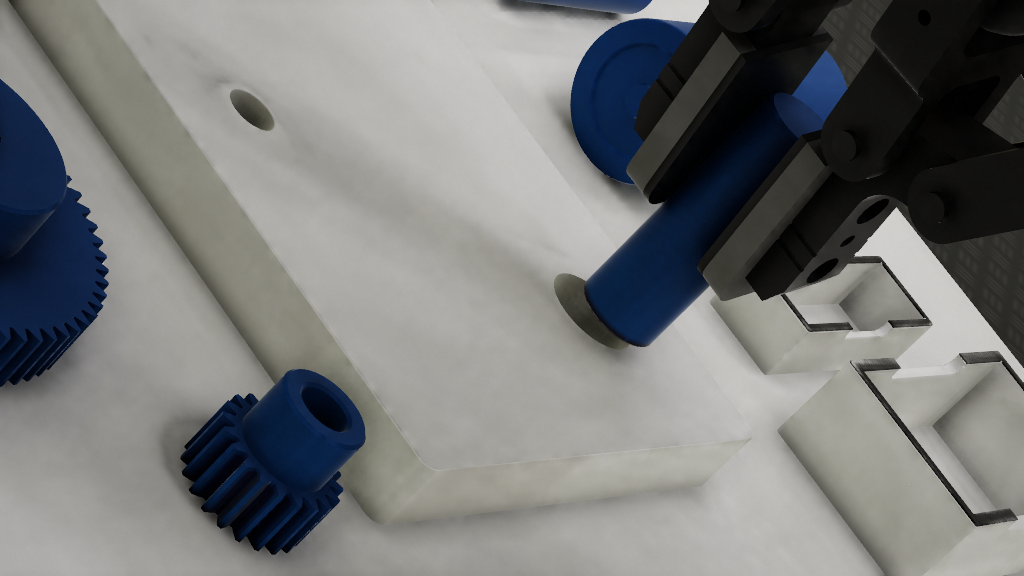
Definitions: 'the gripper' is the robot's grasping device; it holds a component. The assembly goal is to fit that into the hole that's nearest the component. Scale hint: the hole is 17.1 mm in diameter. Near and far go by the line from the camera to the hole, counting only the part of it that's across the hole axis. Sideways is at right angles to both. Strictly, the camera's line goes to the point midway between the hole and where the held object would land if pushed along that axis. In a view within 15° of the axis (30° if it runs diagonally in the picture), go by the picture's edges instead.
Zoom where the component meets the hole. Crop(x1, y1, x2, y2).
crop(480, 80, 900, 500)
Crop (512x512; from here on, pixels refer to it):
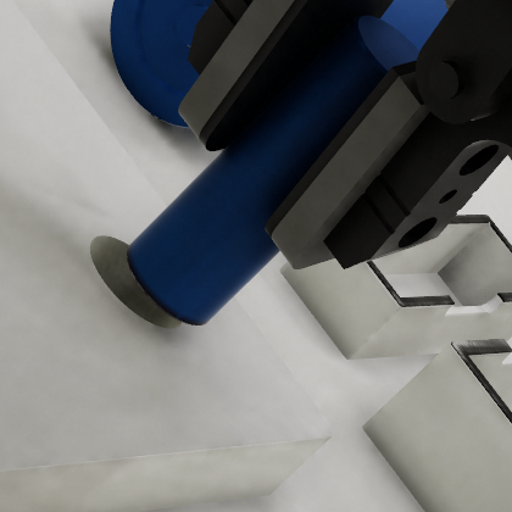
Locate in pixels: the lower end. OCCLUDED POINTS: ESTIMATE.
(166, 285)
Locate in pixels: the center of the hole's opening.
(137, 281)
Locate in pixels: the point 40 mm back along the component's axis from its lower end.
(354, 98)
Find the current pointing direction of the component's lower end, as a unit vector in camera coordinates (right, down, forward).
[-0.63, 0.64, 0.43]
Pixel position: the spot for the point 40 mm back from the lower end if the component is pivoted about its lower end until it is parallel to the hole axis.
(355, 97)
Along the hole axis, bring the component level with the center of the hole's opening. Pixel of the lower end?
(148, 304)
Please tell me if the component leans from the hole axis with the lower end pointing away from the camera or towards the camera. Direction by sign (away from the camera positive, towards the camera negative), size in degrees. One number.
+1
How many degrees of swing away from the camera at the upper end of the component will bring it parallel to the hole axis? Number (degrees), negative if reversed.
+1
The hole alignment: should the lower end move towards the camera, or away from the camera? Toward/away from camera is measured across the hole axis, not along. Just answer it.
away
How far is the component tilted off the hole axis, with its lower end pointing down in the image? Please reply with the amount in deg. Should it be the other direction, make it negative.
0
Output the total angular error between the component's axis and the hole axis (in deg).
1°
